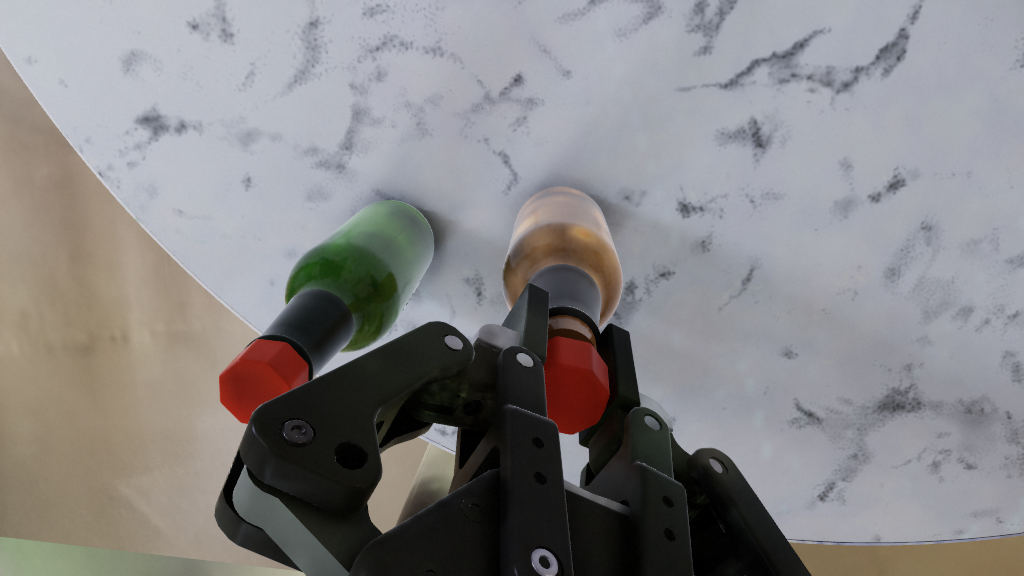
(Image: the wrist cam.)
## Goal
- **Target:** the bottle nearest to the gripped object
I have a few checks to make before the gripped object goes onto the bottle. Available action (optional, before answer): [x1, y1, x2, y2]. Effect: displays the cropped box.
[470, 280, 620, 430]
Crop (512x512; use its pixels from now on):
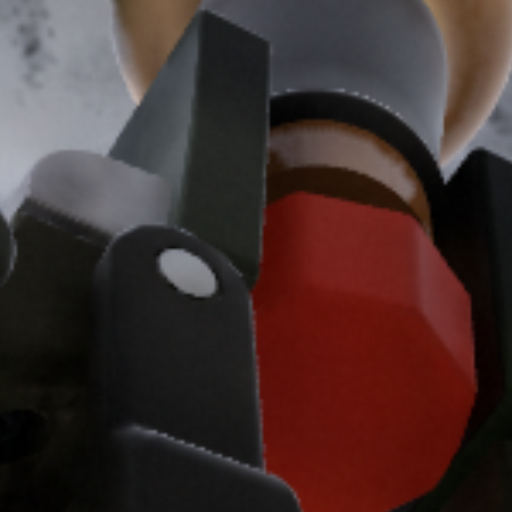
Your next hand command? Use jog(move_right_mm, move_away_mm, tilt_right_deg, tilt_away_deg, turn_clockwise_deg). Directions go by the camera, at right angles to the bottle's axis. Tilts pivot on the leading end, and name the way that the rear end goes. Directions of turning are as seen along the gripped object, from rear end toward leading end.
jog(-0.1, -1.8, 0, -8, 0)
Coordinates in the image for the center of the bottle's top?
[318, 274]
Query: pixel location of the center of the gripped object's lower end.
[321, 316]
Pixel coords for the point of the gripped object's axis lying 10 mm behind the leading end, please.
[324, 387]
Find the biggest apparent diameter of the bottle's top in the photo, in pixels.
237 px
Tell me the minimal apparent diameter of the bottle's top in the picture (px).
214 px
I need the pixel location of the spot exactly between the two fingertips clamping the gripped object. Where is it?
[320, 171]
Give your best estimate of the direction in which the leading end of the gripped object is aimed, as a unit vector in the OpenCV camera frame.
[0.05, -0.45, 0.89]
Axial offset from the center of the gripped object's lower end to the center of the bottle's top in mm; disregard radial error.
4.4 mm
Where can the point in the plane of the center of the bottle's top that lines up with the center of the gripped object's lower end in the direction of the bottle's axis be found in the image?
[320, 293]
